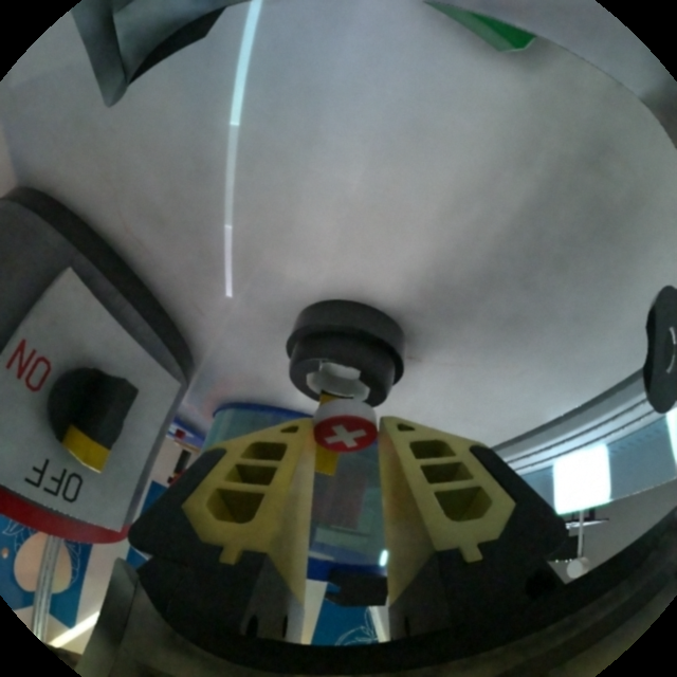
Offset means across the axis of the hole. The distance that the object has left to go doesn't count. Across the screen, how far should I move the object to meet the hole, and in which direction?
5.7 mm to the left
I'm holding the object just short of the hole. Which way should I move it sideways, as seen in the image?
Left.
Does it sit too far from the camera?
No.
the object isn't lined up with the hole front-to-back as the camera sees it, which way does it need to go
back, away from the camera
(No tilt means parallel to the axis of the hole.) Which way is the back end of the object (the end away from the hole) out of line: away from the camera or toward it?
Toward it
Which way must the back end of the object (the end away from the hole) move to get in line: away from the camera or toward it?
Away from the camera
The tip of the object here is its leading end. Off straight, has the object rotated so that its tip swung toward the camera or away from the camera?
Away from the camera
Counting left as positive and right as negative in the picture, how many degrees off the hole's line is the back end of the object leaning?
-11°
